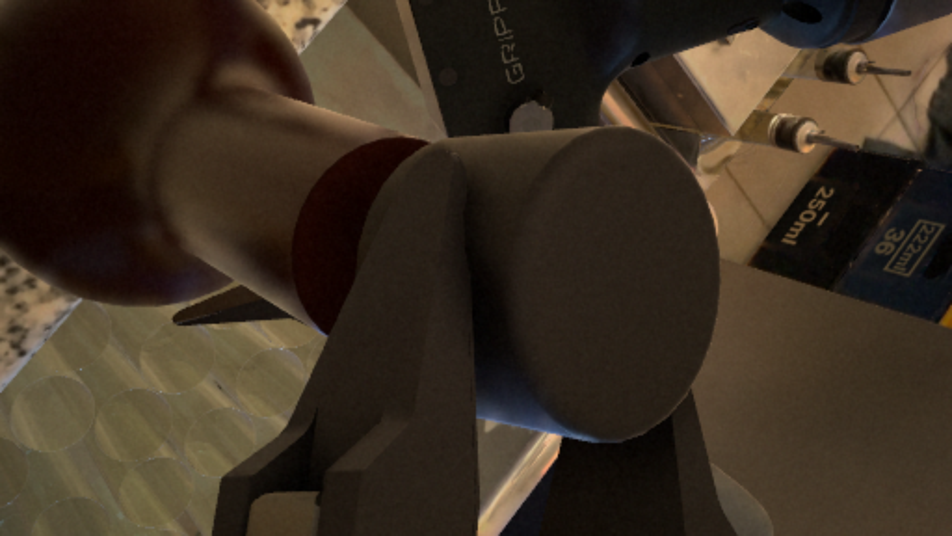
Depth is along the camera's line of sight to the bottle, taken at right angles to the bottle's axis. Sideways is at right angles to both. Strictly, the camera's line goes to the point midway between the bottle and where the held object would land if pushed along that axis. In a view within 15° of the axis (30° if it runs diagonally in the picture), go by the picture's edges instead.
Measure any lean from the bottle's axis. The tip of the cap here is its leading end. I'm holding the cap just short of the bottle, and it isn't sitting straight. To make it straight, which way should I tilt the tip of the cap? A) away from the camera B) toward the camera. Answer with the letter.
A
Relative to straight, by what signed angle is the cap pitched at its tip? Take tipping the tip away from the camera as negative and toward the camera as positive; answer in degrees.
+6°
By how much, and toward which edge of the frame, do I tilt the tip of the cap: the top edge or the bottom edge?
13° toward the top edge
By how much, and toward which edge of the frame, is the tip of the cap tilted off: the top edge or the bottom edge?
13° toward the bottom edge
